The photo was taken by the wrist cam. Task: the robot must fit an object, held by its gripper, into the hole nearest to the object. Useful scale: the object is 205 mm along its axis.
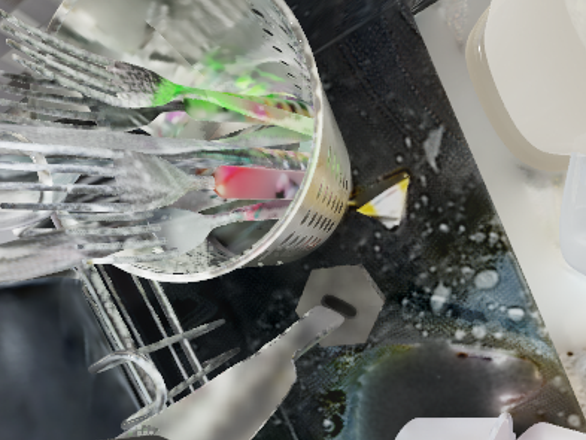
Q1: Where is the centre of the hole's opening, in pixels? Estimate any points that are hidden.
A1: (338, 306)
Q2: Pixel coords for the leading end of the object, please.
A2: (332, 312)
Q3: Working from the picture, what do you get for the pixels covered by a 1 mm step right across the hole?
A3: 1.6
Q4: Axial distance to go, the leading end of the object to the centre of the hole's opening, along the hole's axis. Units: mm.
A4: Hard to tell from nearly end-on: roughly 9 to 37 mm. A look from the side would settle it.
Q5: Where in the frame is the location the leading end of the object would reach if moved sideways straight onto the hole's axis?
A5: (334, 310)
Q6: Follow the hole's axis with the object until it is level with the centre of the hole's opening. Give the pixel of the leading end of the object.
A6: (336, 308)
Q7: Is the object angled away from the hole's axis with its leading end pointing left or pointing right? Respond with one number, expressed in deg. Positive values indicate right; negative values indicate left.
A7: 0
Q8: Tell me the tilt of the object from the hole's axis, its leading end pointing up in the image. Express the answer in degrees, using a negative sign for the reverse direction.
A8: 1
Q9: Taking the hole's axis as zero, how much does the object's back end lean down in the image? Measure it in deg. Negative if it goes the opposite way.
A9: 1
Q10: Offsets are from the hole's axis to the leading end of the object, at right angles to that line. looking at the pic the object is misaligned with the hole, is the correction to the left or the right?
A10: to the right
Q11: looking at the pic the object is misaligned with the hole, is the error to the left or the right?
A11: to the left
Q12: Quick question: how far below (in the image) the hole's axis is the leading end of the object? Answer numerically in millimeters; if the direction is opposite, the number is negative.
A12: 1.1
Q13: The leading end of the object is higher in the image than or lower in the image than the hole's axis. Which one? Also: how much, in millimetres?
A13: lower, 1.1 mm
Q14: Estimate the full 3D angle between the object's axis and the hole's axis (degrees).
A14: 1°
